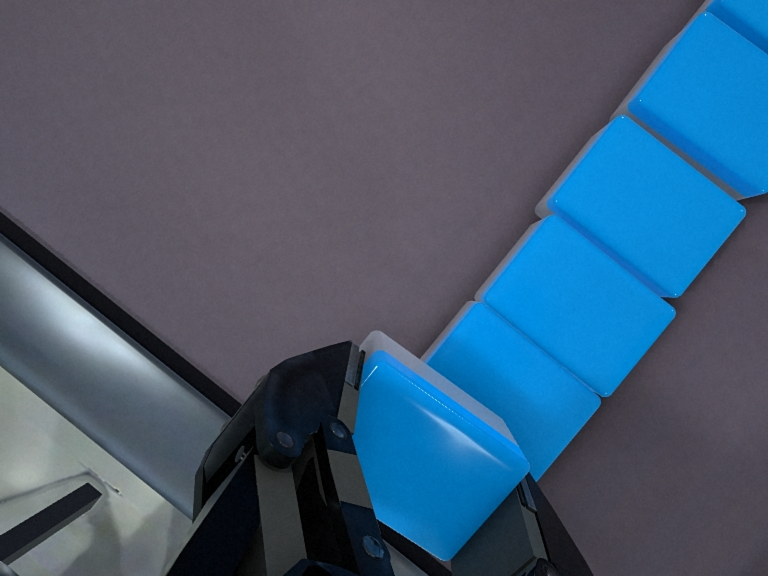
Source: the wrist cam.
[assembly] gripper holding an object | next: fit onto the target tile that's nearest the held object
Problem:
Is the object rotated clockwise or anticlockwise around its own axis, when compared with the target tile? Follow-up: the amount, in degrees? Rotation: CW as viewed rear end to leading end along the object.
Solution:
anticlockwise, 2 degrees

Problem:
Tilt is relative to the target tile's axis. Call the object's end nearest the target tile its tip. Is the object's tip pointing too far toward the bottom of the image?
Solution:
No

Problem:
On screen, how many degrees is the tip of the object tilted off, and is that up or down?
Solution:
13°, up

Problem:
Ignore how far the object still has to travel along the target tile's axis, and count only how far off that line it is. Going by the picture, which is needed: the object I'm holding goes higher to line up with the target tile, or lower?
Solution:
higher

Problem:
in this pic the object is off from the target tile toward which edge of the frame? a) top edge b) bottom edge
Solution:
b

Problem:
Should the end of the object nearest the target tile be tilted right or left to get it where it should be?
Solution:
right
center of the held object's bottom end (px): (405, 420)
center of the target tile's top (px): (506, 394)
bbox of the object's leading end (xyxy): [300, 325, 506, 506]
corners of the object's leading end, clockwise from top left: (374, 325), (506, 421), (432, 506), (300, 419)
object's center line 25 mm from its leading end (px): (414, 464)
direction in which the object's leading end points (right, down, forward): [-0.07, -0.23, 0.97]
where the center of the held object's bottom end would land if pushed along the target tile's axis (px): (404, 412)
